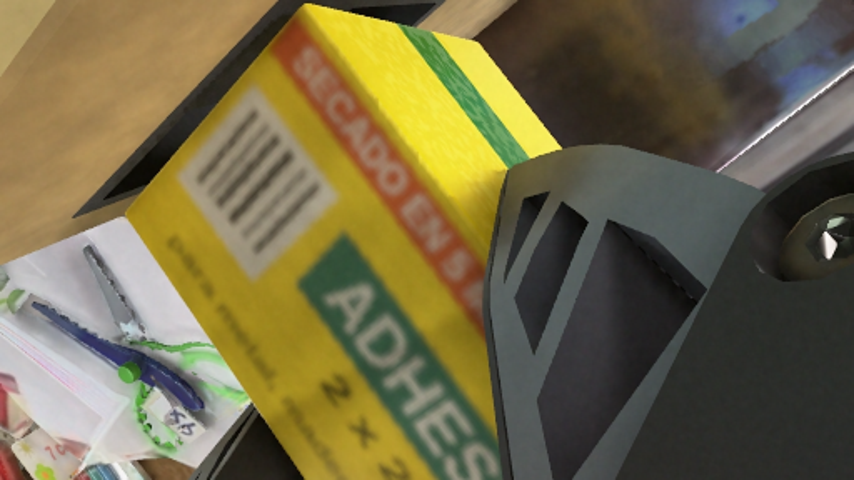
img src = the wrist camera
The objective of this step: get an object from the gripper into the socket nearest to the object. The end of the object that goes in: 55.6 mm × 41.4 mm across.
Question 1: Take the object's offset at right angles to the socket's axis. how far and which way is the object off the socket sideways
1.6 mm right
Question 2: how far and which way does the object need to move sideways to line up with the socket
1.6 mm left
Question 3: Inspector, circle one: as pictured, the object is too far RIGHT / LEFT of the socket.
Right
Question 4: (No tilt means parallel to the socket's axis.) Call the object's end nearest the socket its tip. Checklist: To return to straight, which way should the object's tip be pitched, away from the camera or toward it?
The tip should be pitched 11° toward the camera.
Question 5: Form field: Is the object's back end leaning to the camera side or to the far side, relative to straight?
The back end leans 11° to the camera side.
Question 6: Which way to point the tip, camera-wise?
Toward the camera.
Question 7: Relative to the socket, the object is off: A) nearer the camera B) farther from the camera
A
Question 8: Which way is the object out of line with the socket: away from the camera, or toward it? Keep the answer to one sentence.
It is out of line toward the camera.
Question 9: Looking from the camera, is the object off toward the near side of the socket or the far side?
Near side
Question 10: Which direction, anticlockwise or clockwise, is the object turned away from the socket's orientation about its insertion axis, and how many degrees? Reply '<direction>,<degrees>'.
clockwise,2
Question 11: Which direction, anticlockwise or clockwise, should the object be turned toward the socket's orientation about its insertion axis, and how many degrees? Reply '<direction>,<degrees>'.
anticlockwise,2
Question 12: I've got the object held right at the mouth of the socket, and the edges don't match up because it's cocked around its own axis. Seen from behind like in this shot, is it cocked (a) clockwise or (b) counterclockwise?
a
